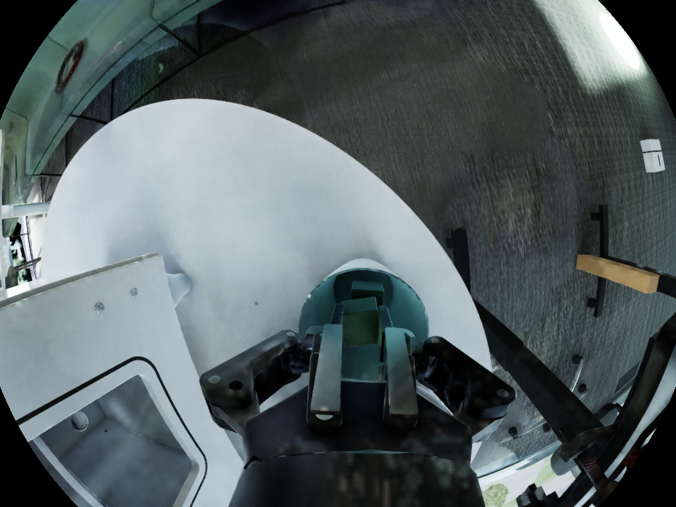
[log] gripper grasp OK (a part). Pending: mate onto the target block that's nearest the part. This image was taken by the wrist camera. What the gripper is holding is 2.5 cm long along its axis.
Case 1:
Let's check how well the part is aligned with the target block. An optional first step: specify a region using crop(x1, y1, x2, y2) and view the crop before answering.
crop(300, 260, 400, 360)
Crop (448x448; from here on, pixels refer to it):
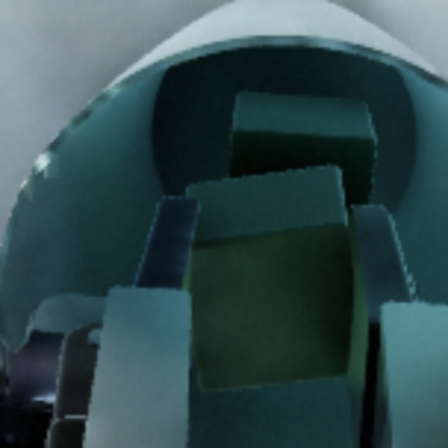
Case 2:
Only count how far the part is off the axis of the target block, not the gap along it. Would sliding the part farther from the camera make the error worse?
Yes
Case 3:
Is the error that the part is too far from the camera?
Yes
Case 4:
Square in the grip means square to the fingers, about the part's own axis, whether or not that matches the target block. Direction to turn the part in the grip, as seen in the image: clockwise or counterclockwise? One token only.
clockwise
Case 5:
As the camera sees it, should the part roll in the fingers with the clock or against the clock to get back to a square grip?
with the clock
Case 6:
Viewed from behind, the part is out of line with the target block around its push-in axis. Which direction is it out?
Counterclockwise
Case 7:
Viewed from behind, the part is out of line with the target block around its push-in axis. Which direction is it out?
Counterclockwise
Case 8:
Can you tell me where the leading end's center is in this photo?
(272, 243)
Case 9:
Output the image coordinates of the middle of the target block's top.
(298, 204)
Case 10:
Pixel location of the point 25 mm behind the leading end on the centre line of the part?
(271, 313)
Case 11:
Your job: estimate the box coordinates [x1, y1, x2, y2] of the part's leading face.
[185, 161, 356, 318]
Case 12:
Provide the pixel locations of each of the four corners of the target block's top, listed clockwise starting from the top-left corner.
(231, 129), (378, 140), (362, 274), (220, 264)
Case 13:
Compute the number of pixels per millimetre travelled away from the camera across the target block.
5.3
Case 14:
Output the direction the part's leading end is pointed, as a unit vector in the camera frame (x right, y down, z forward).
[0.09, -0.18, 0.98]
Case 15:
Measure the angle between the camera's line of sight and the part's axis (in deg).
24°
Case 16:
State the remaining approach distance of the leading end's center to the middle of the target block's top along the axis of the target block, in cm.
1.09 cm
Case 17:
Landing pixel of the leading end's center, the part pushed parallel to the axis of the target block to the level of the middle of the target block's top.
(272, 218)
